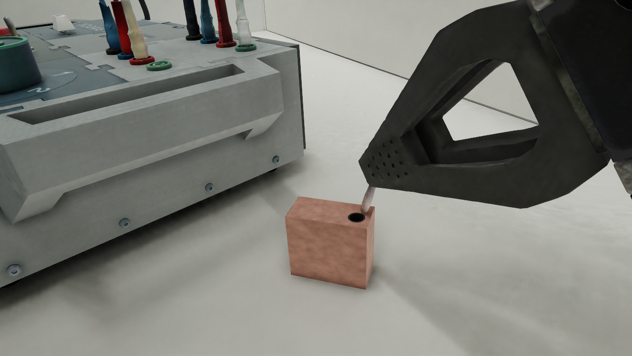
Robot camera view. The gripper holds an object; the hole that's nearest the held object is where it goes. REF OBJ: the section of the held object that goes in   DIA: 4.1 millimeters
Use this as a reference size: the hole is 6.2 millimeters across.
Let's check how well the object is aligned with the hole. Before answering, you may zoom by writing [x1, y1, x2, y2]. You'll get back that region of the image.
[330, 150, 430, 250]
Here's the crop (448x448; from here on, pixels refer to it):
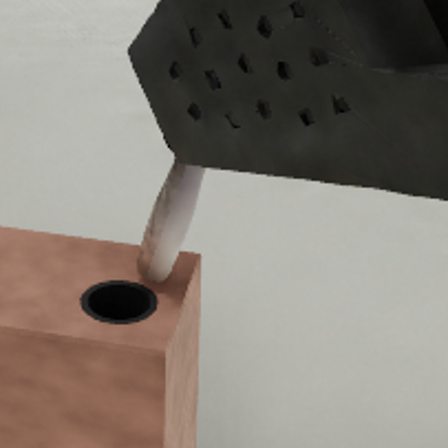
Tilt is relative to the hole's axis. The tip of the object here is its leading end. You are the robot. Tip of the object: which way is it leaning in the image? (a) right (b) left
b
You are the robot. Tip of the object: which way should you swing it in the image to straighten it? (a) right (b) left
a
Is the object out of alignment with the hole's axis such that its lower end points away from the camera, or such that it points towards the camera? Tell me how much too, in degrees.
0°
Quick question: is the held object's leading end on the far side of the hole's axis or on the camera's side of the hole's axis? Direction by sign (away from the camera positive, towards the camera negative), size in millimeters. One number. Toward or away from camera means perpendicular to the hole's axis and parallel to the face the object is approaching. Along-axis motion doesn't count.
3.5
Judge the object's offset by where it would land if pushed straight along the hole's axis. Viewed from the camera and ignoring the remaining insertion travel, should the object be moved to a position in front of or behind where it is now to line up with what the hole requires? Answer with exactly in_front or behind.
in_front
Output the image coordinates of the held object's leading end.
[150, 275]
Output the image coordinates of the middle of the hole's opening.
[119, 301]
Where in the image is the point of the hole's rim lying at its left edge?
[87, 301]
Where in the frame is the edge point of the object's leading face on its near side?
[150, 286]
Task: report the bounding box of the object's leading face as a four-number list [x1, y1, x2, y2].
[133, 265, 168, 286]
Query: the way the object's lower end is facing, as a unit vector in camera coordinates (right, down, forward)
[-0.19, 0.84, 0.50]
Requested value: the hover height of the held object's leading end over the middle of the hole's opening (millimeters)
0.8
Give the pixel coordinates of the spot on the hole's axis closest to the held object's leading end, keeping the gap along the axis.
[119, 295]
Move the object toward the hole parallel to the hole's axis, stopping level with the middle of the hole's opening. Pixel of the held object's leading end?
[150, 282]
